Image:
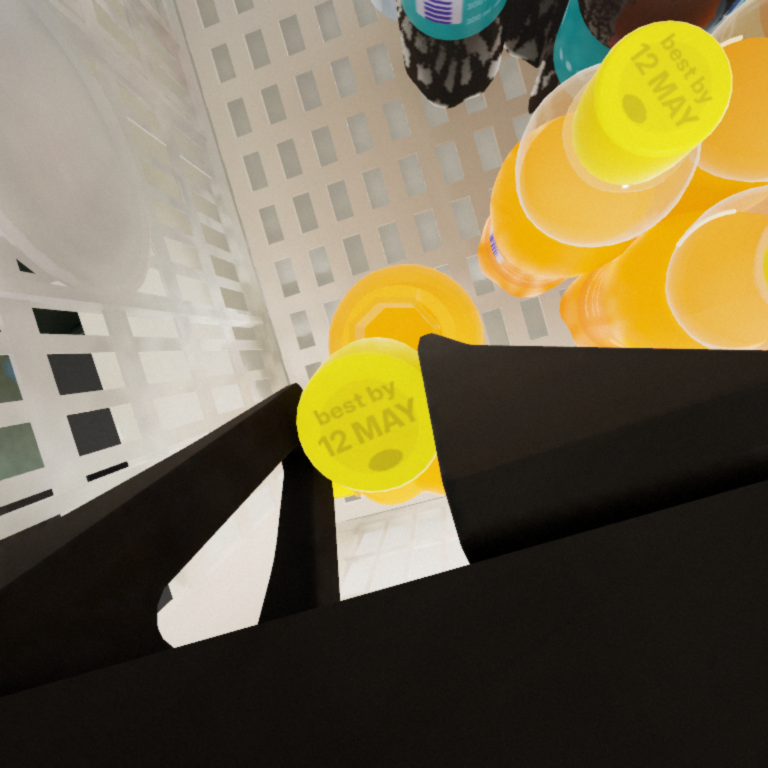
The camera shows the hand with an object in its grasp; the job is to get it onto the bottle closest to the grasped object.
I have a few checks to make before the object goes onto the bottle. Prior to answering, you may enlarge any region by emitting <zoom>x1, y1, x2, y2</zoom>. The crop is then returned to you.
<zoom>190, 250, 550, 610</zoom>
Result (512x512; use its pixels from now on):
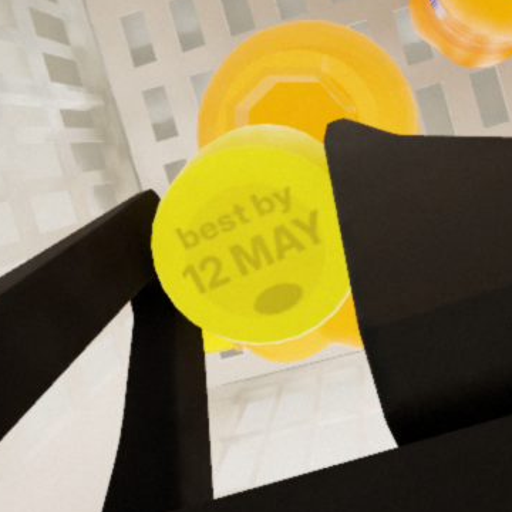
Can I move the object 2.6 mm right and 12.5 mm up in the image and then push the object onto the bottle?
No. Swing the object's tail end 2.6 degrees left and 9.7 degrees up in the image, pivoting on its leading end. Then make that move, and push it straight on.
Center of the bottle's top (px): [289, 131]
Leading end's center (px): [267, 211]
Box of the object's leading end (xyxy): [179, 123, 356, 294]
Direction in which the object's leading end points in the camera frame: [0.08, -0.25, 0.97]
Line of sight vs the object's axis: 16.9 degrees
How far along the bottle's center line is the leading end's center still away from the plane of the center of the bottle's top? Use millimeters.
Can't tell exactly from nearly end-on: roughly 1 to 14 mm. A side view would help.
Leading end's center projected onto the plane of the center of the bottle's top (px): [274, 205]
